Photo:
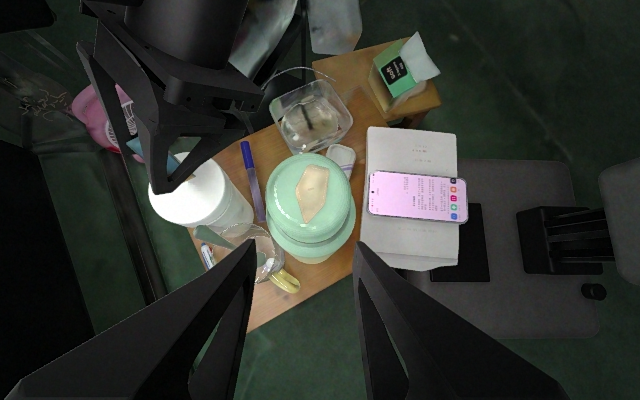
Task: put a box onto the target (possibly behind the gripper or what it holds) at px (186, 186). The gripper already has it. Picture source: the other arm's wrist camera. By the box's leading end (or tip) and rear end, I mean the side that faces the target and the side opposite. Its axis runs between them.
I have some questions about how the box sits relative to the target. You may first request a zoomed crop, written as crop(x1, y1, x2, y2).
crop(120, 110, 270, 260)
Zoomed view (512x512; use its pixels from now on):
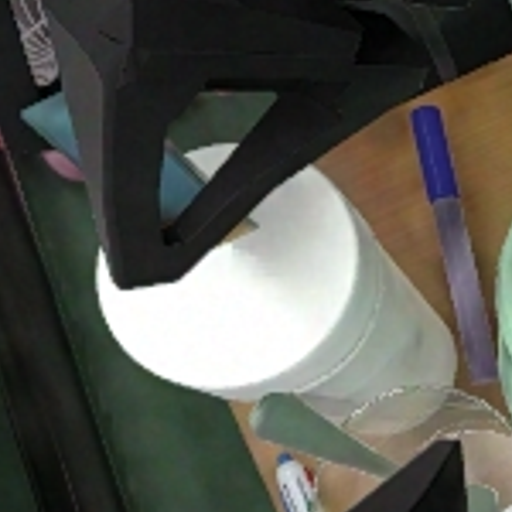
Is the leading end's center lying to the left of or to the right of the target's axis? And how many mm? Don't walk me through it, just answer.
Left, 1.5 mm
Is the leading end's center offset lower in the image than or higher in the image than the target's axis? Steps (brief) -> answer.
Leading end at (172, 190), target at (227, 261)
Gap along the axis ≈ 31.7 mm
Pushed straight on, it lands at (225, 228)
Its miss has a component of 32.7 px toward the top of the picture
Scale that way ≈ 3.49 px/mm
Offset = 32.7 / 3.49 = 9.4 mm
Final answer: Higher
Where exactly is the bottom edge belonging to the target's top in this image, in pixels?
(213, 388)
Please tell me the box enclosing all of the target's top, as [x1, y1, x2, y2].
[96, 142, 355, 386]
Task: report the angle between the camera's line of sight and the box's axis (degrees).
30°
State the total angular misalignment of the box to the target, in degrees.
2°
